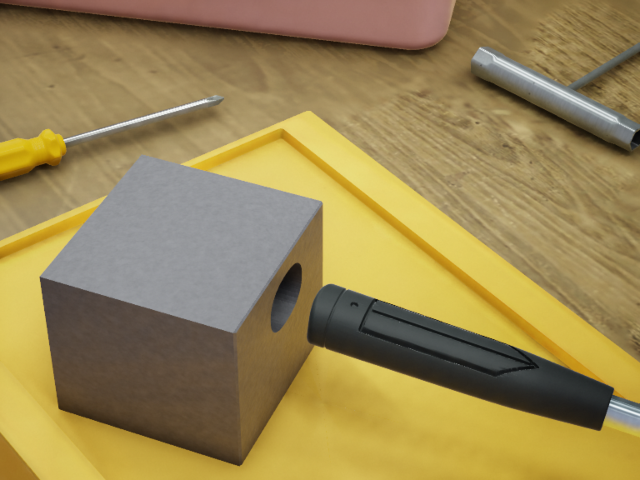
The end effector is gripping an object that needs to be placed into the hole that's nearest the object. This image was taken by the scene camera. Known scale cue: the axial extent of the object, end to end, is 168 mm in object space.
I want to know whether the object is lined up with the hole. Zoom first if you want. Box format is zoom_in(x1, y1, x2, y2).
zoom_in(190, 120, 500, 430)
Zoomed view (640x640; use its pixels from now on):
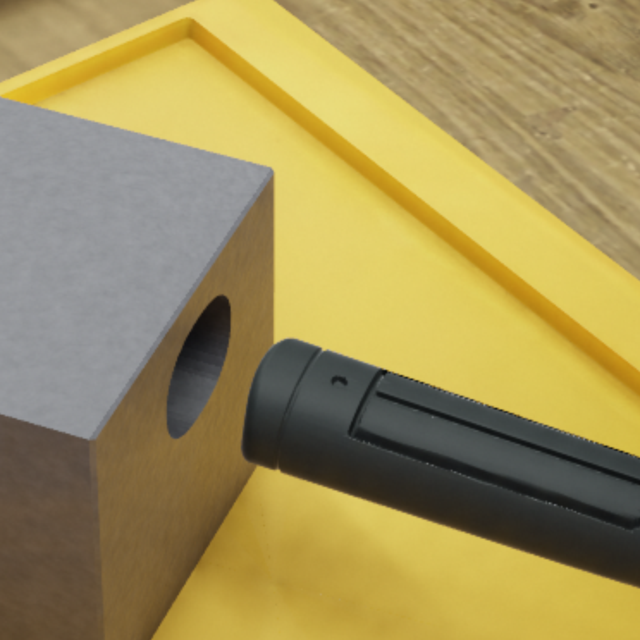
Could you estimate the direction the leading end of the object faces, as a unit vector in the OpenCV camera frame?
[-0.93, -0.31, 0.21]
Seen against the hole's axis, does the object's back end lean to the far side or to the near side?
Far side
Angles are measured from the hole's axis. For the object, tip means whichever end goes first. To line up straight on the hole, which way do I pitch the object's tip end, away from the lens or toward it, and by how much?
Away from the lens, 6°
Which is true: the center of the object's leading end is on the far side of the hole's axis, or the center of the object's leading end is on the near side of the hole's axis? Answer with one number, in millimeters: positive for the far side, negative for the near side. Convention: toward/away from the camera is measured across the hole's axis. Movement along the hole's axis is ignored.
-0.6
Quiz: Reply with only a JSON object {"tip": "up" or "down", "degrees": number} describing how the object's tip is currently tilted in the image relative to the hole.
{"tip": "up", "degrees": 3}
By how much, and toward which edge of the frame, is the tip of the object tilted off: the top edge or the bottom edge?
3° toward the top edge
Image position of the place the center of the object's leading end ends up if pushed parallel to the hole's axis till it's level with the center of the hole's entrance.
(195, 377)
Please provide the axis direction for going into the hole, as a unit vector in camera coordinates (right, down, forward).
[-0.92, -0.25, 0.30]
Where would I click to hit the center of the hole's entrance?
(199, 366)
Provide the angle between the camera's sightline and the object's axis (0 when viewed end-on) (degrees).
79°
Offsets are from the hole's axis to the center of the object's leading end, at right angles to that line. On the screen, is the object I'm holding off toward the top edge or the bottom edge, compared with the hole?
bottom
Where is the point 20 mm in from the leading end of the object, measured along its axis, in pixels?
(398, 442)
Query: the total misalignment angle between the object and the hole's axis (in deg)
6°
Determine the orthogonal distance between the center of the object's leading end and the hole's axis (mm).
1.6 mm
